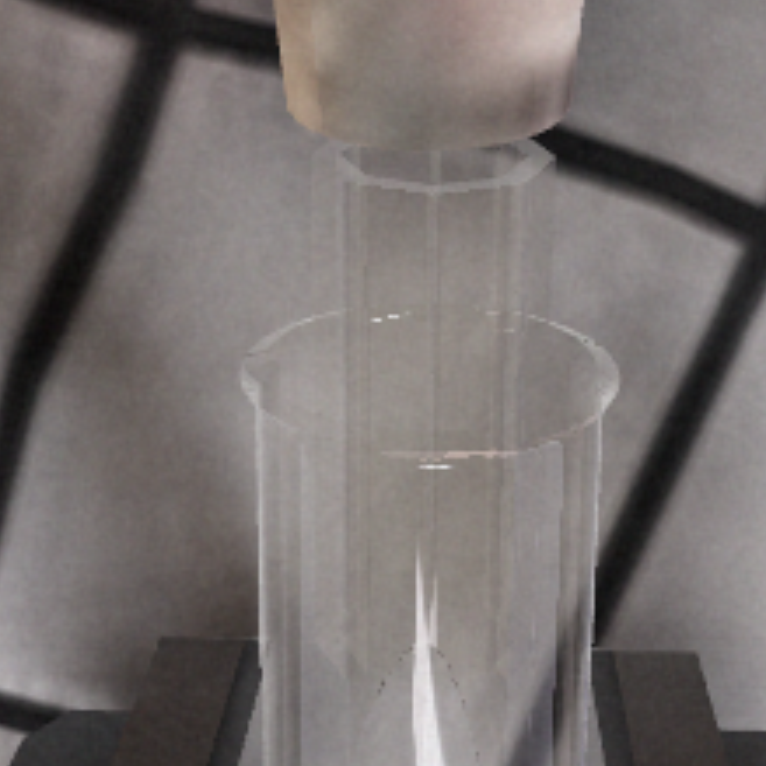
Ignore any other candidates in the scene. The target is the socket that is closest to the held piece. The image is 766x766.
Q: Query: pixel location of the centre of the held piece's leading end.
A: (433, 155)
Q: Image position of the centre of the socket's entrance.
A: (428, 107)
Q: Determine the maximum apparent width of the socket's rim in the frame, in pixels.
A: 254 px
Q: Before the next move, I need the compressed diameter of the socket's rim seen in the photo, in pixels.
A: 79 px
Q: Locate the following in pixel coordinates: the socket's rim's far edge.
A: (428, 68)
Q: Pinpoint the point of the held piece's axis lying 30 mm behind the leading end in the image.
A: (426, 650)
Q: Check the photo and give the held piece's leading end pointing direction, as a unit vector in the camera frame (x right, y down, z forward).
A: [0.02, -0.91, -0.42]
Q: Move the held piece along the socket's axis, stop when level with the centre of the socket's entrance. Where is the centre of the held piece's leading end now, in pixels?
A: (433, 97)
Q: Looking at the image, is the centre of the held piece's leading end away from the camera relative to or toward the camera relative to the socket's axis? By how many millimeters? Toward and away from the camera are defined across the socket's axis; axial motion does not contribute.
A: Away, 2 mm
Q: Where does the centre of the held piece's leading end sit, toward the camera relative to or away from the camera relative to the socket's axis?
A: Away
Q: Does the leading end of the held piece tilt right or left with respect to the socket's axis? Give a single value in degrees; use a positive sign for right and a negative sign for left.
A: 1
